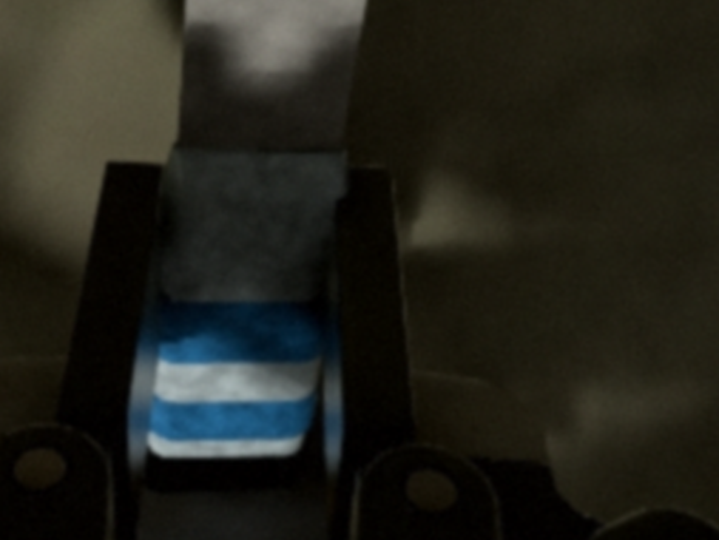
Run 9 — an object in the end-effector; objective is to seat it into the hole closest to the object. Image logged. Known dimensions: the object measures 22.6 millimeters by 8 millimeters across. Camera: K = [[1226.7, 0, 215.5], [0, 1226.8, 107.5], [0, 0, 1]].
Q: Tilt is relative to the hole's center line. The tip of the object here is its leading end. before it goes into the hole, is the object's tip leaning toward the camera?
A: no

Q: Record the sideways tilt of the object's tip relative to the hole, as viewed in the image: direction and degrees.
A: Left, 10°

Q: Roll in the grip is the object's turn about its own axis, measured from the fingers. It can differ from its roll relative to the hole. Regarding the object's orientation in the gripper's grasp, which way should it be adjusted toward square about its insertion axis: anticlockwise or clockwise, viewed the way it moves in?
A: Clockwise

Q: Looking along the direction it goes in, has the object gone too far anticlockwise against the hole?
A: Yes
